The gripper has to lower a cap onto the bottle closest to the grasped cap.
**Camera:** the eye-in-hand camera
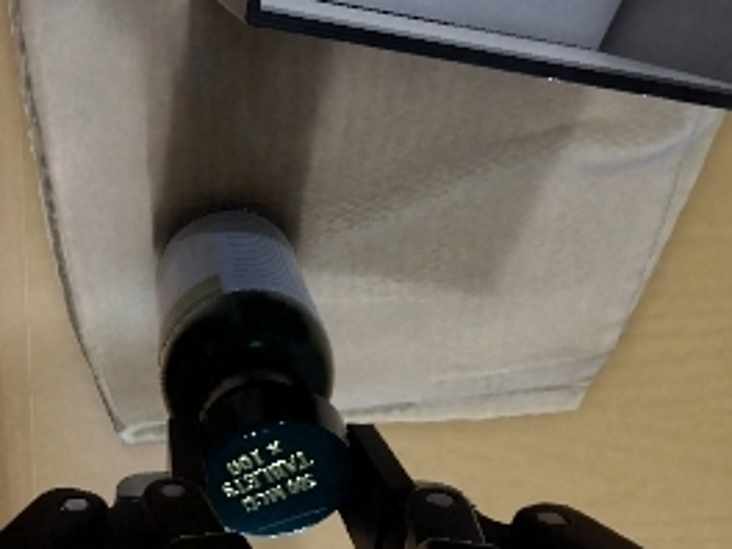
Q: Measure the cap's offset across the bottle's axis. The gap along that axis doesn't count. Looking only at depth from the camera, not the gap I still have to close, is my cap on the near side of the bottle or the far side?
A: It's on the far side.

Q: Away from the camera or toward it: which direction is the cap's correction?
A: Toward the camera.

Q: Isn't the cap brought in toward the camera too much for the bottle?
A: No

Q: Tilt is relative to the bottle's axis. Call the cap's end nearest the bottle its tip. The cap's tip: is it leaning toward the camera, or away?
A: toward

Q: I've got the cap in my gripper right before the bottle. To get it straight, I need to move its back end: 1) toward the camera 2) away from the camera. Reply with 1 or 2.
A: 1

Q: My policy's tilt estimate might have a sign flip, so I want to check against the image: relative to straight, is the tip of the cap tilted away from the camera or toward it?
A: The tip is tilted toward the camera.

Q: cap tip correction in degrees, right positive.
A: -3

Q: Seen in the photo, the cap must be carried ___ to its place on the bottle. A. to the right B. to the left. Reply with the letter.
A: B
